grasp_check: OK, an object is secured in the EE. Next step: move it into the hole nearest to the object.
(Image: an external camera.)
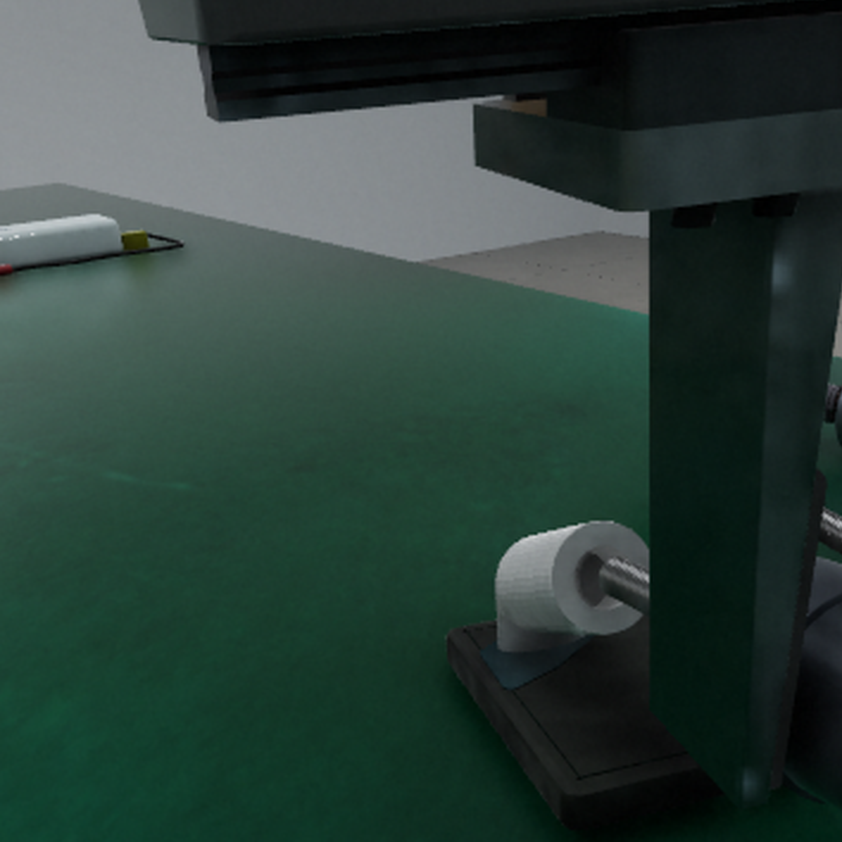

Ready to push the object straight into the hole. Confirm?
Not yet. Swing the object's rear end 15° toward the top of the picture, pivoting on its leading end. Then slide it straight in.
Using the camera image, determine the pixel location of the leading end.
(616, 576)
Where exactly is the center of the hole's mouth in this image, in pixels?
(604, 578)
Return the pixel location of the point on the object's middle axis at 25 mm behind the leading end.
(677, 606)
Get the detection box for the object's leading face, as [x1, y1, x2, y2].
[598, 557, 634, 596]
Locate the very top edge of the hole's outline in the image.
(601, 545)
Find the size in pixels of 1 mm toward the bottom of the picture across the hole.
4.8
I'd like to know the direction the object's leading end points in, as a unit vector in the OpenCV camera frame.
[-0.28, -0.30, 0.91]
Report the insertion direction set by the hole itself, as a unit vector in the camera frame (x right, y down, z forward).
[-0.24, -0.05, 0.97]
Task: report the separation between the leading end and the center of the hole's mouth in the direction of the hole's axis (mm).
6.1
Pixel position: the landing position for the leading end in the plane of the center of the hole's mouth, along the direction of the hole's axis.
(604, 578)
